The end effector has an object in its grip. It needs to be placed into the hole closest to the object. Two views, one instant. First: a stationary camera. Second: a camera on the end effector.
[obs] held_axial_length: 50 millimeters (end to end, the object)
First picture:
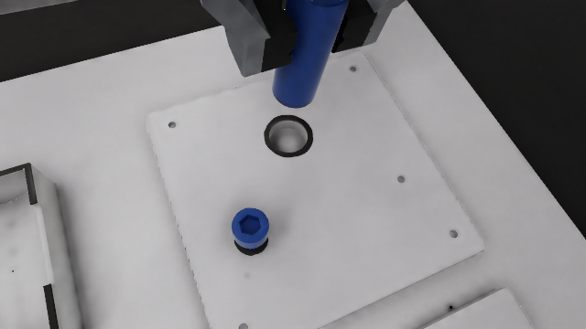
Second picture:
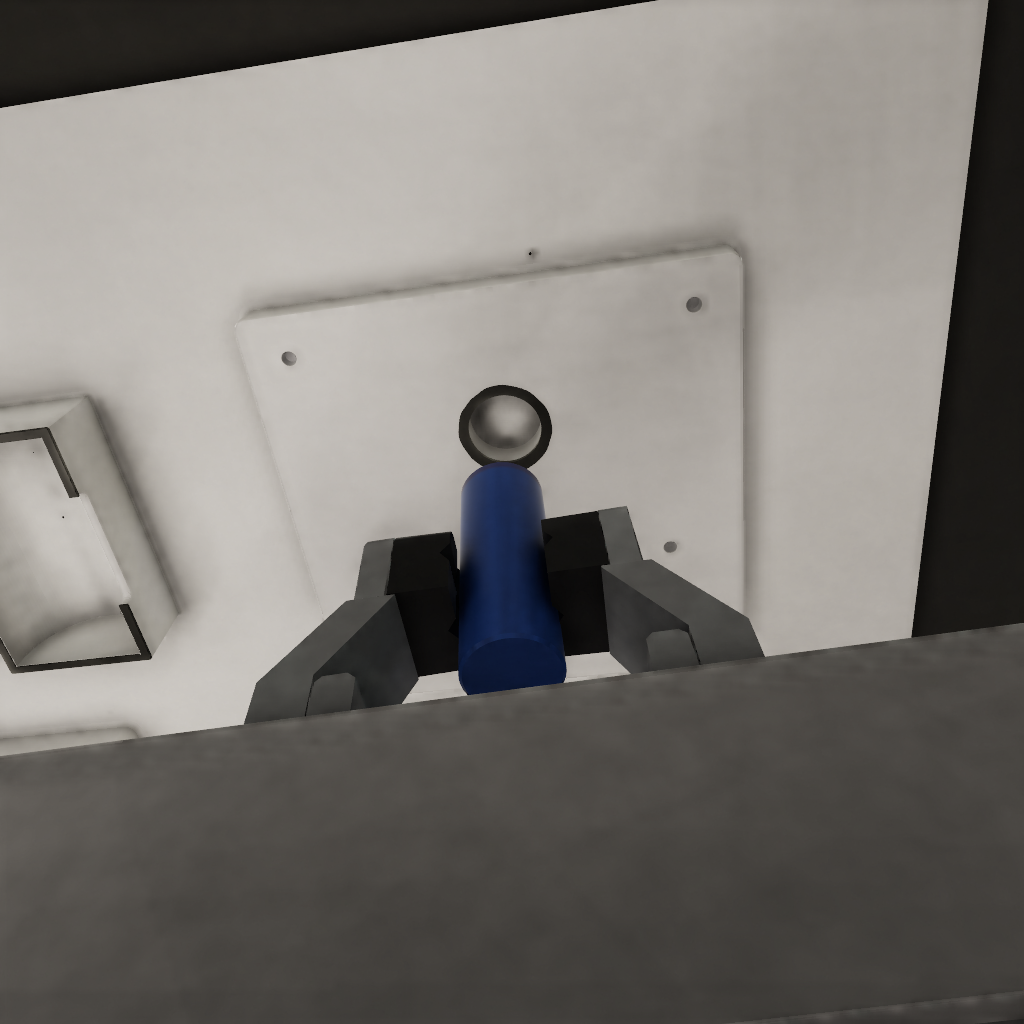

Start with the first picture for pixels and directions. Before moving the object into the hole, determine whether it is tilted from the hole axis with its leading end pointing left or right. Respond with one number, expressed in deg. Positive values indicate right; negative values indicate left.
-5

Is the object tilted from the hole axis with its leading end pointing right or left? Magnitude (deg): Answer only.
5 deg left

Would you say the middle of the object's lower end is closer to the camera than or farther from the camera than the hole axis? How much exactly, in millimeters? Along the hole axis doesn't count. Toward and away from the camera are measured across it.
0.2 mm farther

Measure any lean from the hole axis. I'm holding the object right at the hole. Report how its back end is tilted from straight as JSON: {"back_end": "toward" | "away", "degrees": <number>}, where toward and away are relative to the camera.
{"back_end": "toward", "degrees": 3}

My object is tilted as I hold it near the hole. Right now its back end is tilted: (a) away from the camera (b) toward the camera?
b
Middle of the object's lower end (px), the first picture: (293, 90)
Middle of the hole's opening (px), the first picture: (288, 135)
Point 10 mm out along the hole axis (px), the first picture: (289, 123)
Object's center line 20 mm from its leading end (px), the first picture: (302, 55)
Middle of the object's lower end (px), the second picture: (501, 495)
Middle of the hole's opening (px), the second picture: (504, 429)
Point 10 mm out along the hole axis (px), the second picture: (503, 447)
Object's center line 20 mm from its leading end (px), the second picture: (505, 556)
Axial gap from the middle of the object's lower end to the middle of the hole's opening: 33.1 mm
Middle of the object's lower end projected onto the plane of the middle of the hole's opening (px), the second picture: (505, 428)
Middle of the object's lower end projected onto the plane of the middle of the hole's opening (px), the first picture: (288, 135)
